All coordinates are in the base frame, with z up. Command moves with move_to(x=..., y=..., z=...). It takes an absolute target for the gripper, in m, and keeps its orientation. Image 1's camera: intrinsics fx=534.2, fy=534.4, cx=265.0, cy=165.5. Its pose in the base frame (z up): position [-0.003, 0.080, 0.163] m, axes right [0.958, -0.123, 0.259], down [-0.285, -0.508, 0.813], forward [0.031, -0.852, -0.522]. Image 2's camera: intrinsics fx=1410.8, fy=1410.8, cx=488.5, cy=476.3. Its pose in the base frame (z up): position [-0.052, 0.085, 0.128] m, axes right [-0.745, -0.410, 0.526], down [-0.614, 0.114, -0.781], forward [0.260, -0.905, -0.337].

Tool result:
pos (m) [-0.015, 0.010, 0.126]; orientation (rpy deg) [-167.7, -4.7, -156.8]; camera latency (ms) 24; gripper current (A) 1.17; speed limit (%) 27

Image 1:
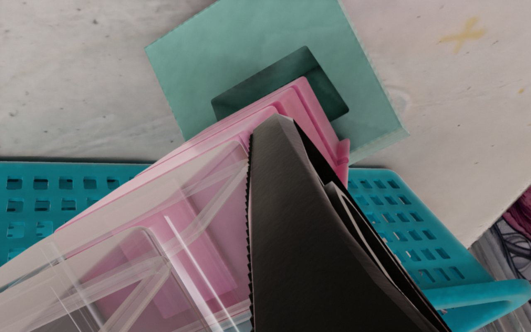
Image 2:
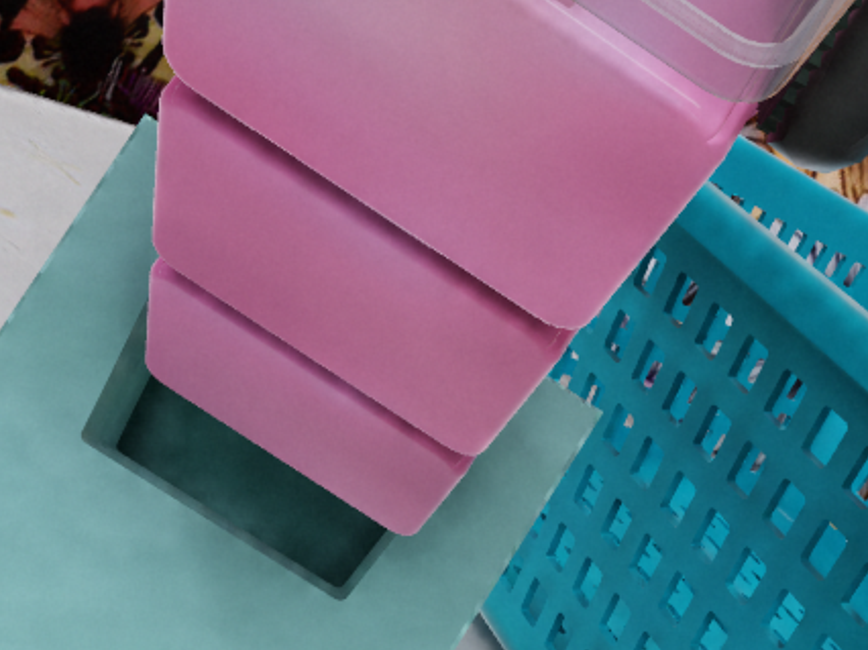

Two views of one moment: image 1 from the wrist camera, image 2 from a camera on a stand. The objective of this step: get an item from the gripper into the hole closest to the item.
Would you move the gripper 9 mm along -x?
move_to(x=-0.024, y=0.010, z=0.126)
